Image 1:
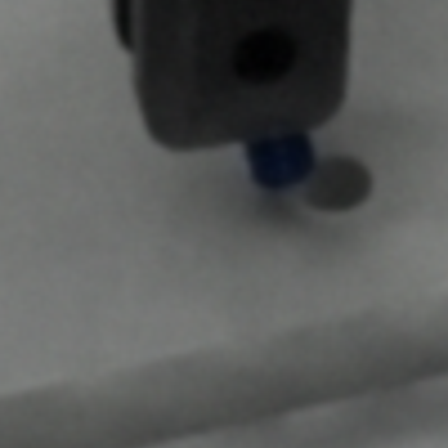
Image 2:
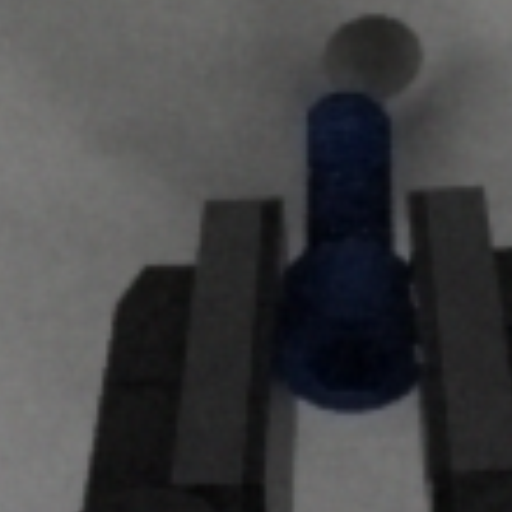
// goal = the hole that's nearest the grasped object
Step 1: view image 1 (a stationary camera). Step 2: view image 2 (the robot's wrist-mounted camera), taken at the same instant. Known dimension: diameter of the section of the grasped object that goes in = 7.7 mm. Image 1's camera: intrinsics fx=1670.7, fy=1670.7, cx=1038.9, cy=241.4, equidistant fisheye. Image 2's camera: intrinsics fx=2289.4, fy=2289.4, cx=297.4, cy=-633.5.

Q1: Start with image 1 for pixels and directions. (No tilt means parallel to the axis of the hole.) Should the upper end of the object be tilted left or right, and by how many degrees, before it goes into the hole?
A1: Right, 11 degrees

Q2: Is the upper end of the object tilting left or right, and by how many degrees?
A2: Left, 11 degrees

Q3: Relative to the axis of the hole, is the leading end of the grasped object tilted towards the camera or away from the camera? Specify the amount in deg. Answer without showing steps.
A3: Towards, 4°

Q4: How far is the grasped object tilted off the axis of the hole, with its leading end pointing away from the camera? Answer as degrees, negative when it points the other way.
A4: -4

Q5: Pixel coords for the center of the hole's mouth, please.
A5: x=334, y=182

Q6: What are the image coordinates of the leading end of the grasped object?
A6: x=284, y=169

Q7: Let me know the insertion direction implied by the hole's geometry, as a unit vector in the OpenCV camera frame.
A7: [-0.27, 0.70, 0.66]

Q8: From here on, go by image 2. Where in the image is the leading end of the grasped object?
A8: x=348, y=120

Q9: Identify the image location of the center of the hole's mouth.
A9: x=372, y=60

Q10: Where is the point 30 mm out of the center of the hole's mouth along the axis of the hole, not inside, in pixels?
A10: x=419, y=282

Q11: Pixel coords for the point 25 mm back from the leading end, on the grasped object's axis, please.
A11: x=350, y=350

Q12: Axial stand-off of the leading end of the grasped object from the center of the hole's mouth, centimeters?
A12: 0.13 cm

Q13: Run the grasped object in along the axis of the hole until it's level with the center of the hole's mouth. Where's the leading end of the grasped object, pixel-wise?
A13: x=347, y=111

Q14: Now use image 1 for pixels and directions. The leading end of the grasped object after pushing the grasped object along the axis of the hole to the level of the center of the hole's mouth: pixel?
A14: x=285, y=177

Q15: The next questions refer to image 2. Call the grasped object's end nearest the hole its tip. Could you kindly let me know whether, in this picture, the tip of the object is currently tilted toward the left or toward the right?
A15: The tip is tilted toward the right.

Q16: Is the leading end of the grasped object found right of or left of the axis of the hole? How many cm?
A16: Left, 0.32 cm
